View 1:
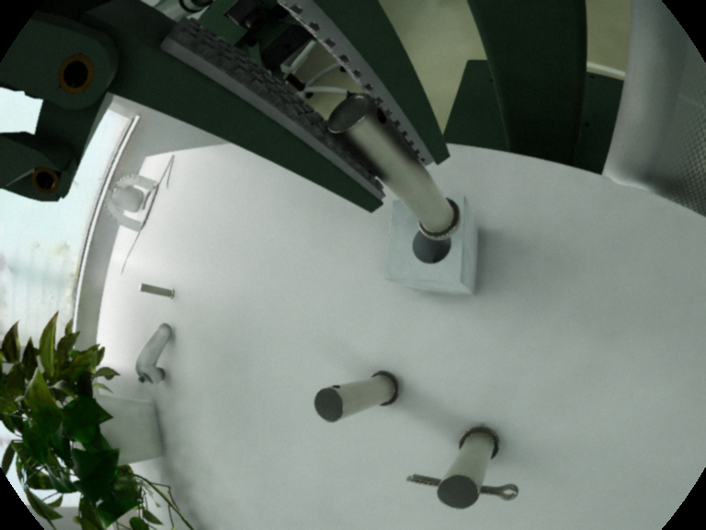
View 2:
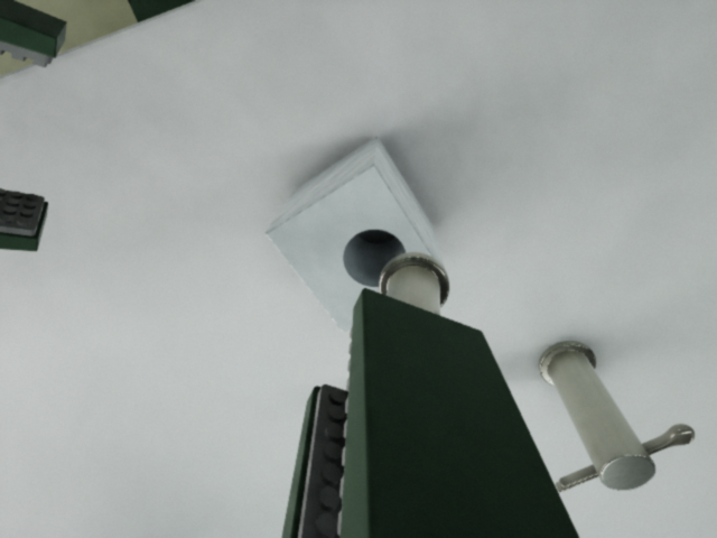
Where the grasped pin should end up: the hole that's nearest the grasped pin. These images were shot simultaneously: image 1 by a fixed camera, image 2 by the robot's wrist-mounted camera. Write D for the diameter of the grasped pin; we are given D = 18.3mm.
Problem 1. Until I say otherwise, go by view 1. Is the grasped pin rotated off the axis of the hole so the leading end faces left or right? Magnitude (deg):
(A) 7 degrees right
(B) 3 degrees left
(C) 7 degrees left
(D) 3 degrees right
D
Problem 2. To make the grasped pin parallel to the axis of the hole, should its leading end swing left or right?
Left
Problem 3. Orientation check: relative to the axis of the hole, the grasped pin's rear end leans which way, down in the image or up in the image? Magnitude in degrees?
4 degrees up
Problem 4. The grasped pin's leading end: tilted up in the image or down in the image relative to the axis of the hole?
Down
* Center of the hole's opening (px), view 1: (431, 243)
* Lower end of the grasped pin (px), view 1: (440, 220)
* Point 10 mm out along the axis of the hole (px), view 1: (425, 237)
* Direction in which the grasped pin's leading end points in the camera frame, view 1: [0.58, 0.29, 0.76]
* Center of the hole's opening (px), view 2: (374, 259)
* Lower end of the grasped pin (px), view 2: (414, 282)
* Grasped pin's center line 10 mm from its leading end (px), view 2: (412, 301)
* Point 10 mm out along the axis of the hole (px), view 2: (373, 272)
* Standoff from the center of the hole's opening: 31 mm
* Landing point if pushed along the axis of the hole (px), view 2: (409, 238)
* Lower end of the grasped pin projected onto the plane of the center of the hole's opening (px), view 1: (456, 242)
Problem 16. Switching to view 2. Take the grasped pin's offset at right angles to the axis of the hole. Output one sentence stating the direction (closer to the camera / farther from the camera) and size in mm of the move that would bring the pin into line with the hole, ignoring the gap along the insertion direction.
Move it 7 mm farther from the camera.
